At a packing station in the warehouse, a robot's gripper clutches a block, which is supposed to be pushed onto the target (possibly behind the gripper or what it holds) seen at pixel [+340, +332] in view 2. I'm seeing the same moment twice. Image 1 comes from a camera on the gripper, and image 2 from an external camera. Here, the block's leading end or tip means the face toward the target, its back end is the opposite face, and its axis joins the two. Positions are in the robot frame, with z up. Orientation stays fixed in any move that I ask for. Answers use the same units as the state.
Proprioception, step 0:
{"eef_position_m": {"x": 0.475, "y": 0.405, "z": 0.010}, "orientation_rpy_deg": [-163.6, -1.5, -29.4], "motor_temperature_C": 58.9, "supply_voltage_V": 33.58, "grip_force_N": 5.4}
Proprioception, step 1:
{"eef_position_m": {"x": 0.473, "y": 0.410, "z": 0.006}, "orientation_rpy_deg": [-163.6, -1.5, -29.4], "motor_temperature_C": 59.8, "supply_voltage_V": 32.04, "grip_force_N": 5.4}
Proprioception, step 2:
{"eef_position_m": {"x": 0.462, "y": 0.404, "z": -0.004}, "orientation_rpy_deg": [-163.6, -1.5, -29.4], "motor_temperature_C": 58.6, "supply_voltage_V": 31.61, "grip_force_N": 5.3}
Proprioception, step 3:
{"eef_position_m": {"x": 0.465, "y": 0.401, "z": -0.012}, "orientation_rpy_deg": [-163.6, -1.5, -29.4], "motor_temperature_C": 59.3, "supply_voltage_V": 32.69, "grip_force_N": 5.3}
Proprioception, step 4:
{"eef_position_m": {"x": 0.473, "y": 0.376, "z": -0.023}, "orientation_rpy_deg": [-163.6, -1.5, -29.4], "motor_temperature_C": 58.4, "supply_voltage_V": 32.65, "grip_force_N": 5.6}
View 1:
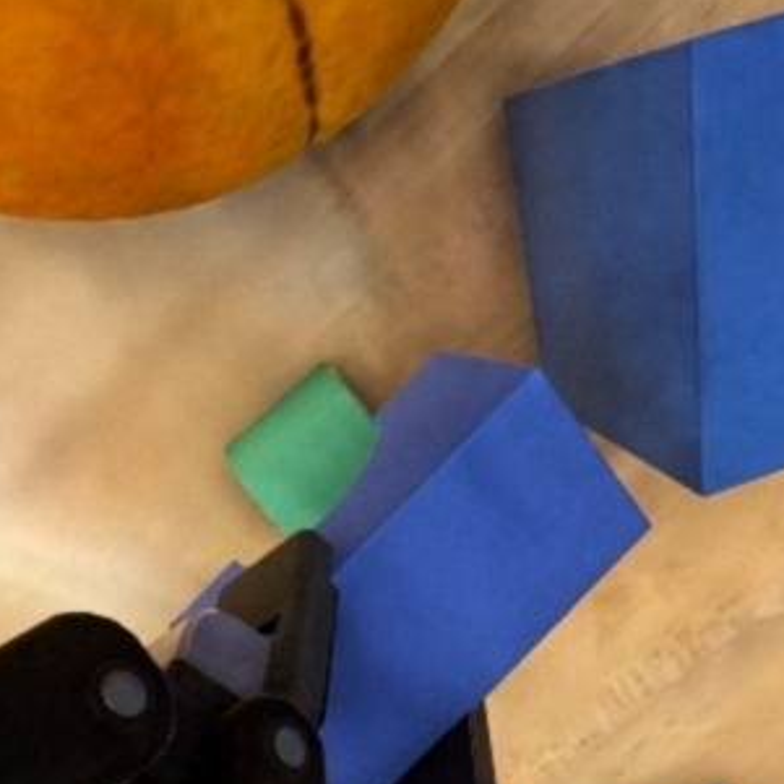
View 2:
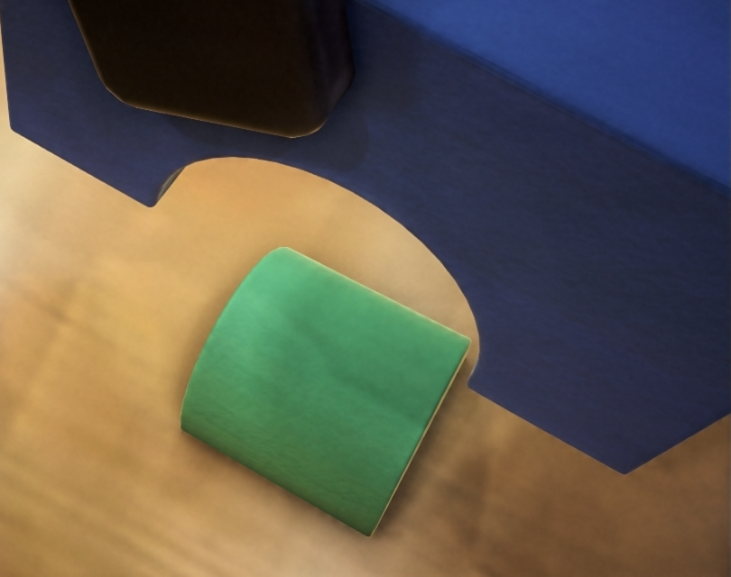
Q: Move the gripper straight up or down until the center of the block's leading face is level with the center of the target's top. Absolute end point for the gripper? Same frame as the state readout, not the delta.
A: {"x": 0.473, "y": 0.376, "z": -0.061}
